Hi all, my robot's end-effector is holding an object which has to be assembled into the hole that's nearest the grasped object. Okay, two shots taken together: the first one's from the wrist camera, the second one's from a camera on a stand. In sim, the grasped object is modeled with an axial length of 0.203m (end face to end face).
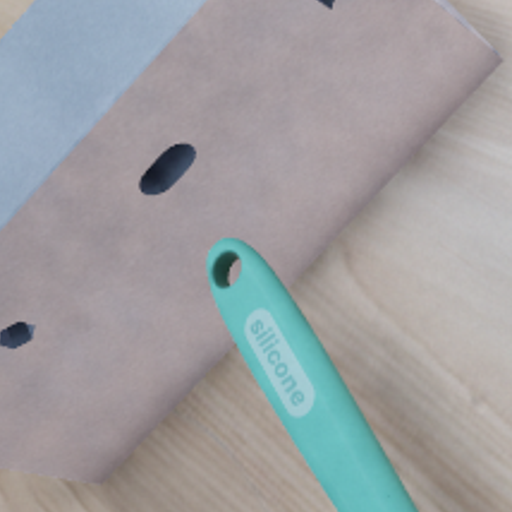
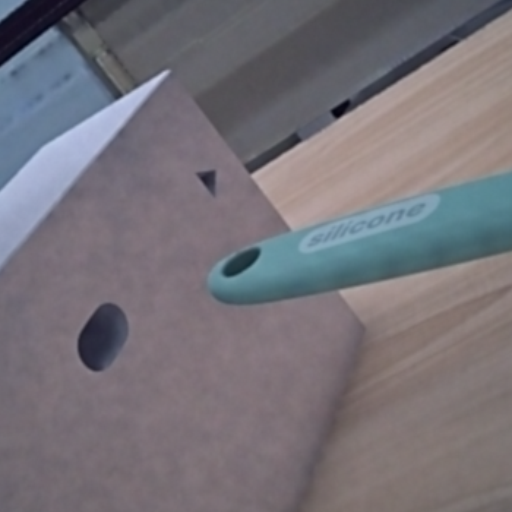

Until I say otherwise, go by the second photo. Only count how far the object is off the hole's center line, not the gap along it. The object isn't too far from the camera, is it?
Yes, it is.
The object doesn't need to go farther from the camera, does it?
No, it doesn't.
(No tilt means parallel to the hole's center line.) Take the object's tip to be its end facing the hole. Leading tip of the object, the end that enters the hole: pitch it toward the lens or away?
Away
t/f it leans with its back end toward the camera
false
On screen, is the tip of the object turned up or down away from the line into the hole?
up
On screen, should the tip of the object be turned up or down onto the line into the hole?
down
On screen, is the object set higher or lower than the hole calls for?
higher
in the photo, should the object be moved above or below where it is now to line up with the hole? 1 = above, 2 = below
2
